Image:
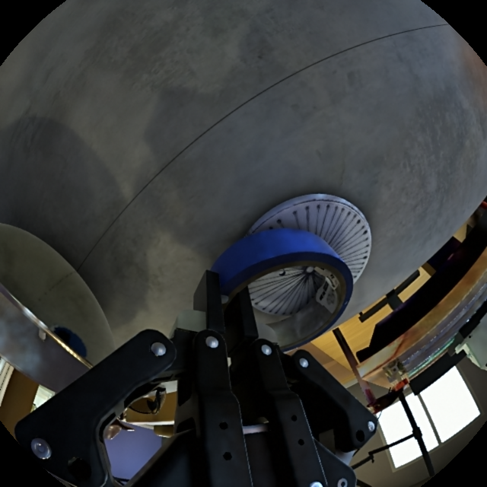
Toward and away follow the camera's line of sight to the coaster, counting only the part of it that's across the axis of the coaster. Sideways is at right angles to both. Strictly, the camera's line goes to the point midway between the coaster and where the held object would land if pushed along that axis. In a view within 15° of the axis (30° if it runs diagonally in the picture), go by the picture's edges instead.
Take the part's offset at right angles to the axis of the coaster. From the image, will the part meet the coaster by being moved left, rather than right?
No
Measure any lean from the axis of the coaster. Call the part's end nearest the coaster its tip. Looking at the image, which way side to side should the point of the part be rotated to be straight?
Right
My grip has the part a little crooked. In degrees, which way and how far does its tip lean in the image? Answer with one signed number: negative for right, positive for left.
3°
